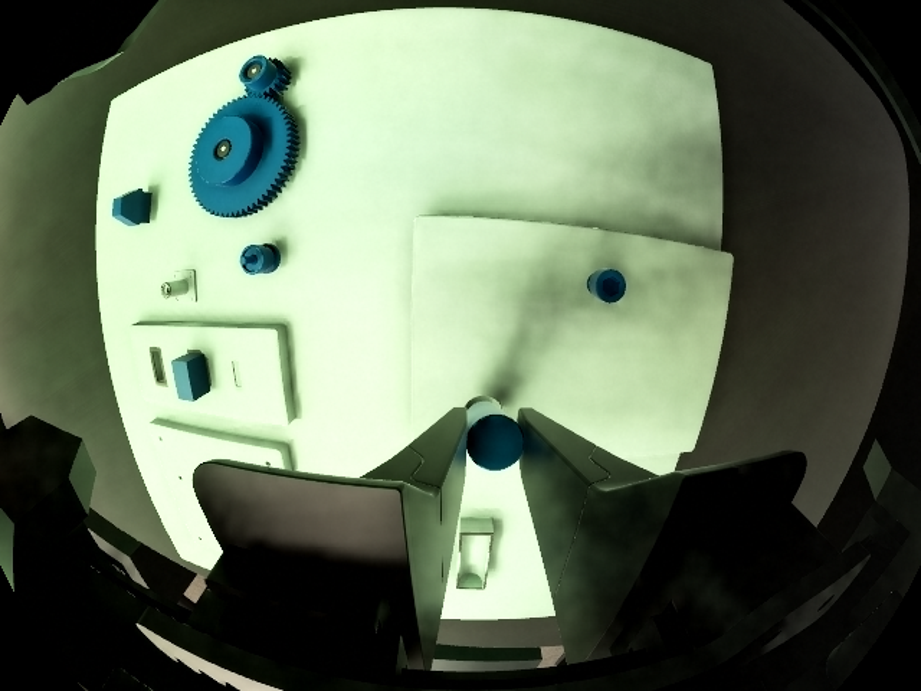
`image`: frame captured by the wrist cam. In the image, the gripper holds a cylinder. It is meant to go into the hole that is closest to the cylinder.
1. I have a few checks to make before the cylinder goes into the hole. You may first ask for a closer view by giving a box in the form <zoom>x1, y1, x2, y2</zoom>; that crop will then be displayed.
<zoom>320, 340, 560, 580</zoom>
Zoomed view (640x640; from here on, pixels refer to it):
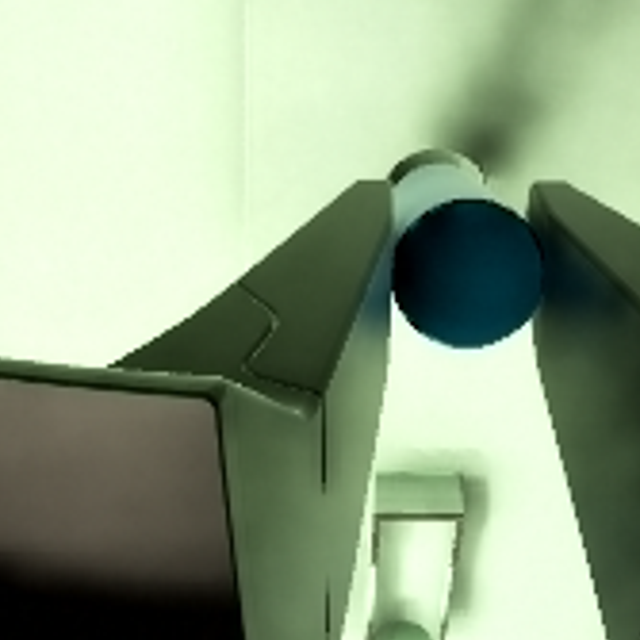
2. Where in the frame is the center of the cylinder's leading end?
(438, 215)
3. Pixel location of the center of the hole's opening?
(434, 196)
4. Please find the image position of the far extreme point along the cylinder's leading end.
(445, 265)
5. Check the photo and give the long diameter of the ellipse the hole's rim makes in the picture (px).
104 px
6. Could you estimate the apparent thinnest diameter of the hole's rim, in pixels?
92 px
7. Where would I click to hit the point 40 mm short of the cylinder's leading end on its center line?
(461, 258)
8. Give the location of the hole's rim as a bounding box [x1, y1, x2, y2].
[383, 149, 485, 241]
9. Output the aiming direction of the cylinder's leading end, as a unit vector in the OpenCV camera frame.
[0.01, 0.09, 1.00]
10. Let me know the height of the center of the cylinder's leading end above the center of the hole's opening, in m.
0.0086 m
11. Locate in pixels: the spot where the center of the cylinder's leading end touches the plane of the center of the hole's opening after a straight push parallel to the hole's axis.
(435, 190)
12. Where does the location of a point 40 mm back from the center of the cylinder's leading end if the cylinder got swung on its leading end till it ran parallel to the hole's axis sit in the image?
(457, 370)
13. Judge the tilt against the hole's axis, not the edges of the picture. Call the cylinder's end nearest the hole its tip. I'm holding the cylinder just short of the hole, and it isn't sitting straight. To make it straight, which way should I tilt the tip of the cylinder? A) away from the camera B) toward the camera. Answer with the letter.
B
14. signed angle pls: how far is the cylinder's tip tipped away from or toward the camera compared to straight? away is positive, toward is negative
+20°
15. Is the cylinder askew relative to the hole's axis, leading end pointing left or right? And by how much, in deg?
left, 3°
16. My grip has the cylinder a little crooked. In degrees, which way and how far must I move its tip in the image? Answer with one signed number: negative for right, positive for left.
-3°
